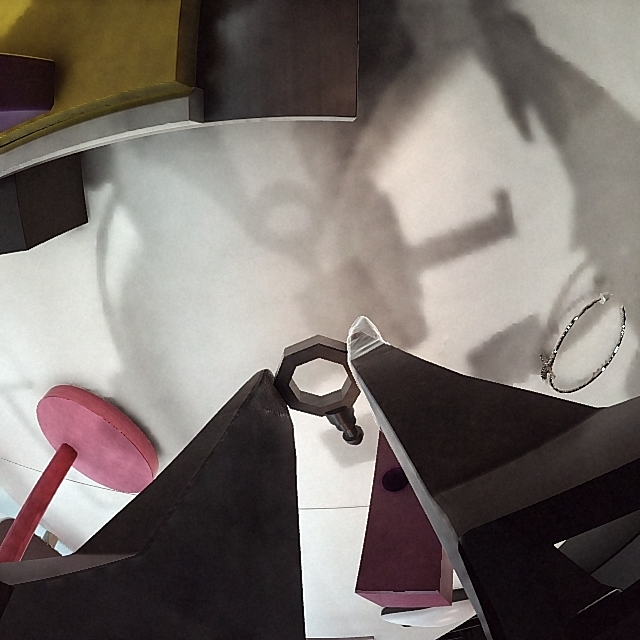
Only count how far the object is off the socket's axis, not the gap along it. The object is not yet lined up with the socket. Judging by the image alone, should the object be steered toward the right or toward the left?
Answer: Toward the right
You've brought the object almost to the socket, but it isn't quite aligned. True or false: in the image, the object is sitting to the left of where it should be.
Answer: True
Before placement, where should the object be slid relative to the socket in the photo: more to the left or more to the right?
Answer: It should be slid more to the right.
